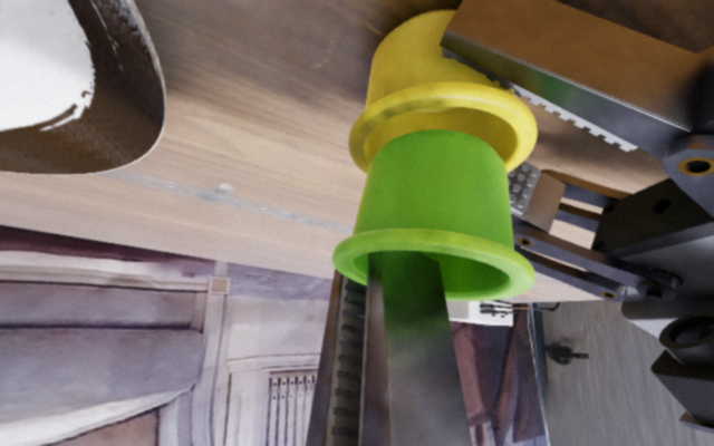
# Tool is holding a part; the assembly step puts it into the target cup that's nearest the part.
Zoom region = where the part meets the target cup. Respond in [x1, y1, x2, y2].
[310, 40, 600, 330]
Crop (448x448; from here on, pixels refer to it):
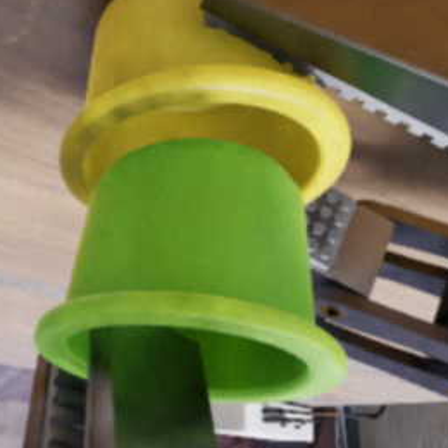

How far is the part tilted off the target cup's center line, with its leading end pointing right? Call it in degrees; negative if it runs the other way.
4

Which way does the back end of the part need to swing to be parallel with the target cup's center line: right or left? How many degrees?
4° right

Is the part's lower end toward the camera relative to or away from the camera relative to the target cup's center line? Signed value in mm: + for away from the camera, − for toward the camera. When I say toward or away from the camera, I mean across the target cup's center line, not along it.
-0.6

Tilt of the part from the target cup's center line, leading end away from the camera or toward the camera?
away

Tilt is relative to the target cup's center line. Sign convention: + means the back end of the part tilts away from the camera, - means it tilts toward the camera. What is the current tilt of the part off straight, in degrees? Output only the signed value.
-6
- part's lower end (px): (193, 198)
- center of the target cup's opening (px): (195, 178)
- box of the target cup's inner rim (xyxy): [81, 105, 320, 227]
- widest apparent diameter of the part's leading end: 193 px
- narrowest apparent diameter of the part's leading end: 107 px
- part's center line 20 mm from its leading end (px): (185, 292)
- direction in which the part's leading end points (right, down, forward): [0.16, -0.91, 0.39]
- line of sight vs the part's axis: 56°
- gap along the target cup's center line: 4.7 mm
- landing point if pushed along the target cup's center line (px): (192, 177)
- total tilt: 7°
